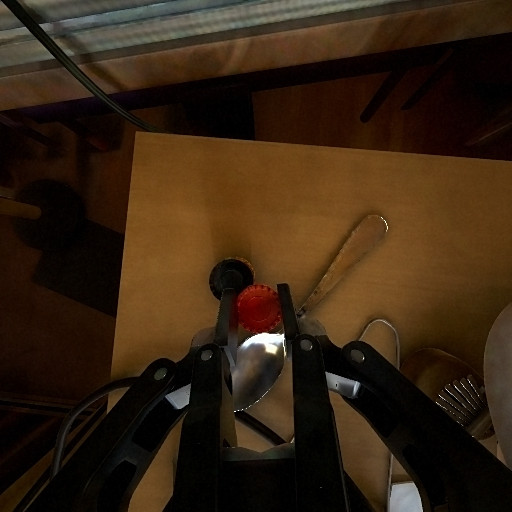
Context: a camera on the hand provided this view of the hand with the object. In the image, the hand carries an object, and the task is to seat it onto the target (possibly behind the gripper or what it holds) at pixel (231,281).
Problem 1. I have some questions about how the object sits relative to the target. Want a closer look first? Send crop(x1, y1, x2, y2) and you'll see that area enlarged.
crop(190, 220, 360, 390)
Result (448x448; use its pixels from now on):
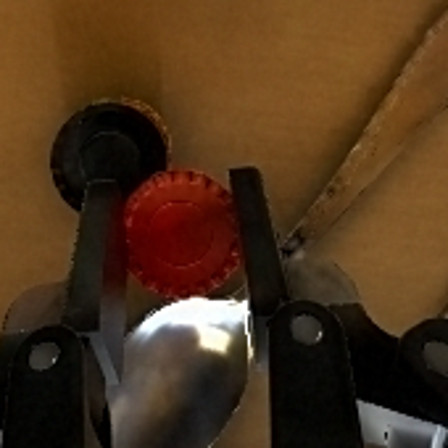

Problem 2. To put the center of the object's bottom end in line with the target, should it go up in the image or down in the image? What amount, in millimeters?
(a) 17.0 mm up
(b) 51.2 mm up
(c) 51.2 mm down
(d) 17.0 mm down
a

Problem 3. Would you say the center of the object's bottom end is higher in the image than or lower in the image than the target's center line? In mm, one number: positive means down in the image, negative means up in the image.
17.0

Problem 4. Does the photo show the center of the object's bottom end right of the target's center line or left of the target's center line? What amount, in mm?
Right, 19.6 mm

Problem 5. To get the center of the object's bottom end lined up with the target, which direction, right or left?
Left

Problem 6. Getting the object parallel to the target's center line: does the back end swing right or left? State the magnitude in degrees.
Right, 1 degree

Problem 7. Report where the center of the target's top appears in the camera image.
(108, 162)

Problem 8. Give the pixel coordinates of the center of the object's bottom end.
(181, 229)

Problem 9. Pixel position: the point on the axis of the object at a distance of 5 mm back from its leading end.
(180, 234)

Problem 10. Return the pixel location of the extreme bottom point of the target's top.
(108, 222)

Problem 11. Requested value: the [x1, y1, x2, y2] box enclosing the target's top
[48, 102, 167, 222]

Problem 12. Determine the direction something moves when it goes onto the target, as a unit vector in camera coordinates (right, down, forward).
[0.03, 0.01, 1.00]

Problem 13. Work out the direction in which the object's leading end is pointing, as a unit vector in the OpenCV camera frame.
[0.06, 0.00, 1.00]

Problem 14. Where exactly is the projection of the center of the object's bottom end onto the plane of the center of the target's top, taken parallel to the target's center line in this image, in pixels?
(181, 226)

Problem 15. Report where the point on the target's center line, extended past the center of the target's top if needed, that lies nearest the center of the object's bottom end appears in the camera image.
(106, 163)
